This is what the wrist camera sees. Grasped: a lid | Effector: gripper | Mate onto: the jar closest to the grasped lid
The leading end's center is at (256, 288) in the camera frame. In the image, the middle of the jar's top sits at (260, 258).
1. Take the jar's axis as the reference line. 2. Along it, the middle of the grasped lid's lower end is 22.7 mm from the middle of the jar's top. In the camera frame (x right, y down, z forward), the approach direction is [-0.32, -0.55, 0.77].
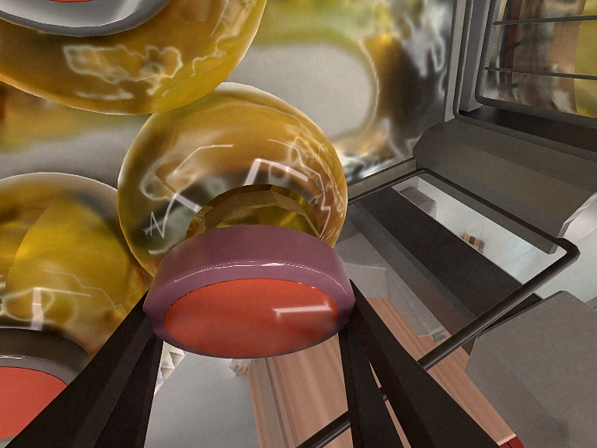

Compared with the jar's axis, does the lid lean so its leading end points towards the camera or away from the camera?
towards
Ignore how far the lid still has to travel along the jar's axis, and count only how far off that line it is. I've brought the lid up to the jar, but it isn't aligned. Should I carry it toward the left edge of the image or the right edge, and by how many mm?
The right edge, 5.2 mm
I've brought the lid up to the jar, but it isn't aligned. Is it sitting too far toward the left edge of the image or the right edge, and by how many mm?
The left edge, 5.2 mm
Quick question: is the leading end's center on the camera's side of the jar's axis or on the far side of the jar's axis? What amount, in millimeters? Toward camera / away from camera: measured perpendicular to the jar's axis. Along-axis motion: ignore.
camera's side, 6.5 mm
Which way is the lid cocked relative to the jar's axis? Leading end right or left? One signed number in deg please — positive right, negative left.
14
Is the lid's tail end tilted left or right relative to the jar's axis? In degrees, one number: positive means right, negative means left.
-14
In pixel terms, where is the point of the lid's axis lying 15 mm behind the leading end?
(255, 325)
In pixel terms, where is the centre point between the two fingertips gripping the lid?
(256, 288)
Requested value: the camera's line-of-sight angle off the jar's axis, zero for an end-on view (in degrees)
43 deg
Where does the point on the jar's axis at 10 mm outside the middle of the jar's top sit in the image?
(264, 273)
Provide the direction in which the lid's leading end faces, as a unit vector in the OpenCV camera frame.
[-0.10, -0.70, 0.70]
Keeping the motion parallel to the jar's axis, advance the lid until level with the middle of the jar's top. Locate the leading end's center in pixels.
(246, 252)
